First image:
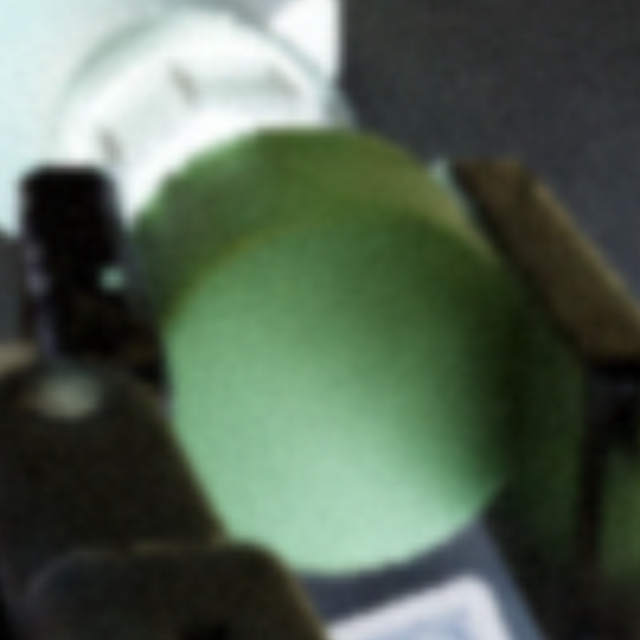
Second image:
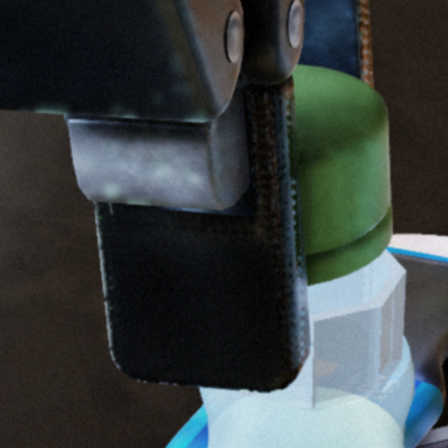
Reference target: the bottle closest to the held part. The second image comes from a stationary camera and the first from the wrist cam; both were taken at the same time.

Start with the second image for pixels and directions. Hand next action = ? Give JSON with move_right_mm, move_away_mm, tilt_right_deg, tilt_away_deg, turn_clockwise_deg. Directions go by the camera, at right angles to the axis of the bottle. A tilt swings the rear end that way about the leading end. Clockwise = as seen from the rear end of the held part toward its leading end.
{"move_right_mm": 4.3, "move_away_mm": 1.5, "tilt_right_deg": 4, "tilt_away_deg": -4, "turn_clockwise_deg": 0}
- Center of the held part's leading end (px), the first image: (293, 297)
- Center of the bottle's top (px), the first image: (242, 227)
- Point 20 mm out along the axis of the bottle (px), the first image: (305, 320)
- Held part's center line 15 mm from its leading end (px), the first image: (335, 391)
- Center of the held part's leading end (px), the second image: (274, 235)
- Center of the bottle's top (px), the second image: (310, 270)
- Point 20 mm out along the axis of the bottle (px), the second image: (313, 118)
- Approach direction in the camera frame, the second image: [-0.05, 0.82, 0.57]
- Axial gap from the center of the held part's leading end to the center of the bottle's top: 5.5 mm
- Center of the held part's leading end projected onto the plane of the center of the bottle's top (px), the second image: (273, 276)
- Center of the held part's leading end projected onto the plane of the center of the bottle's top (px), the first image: (276, 273)
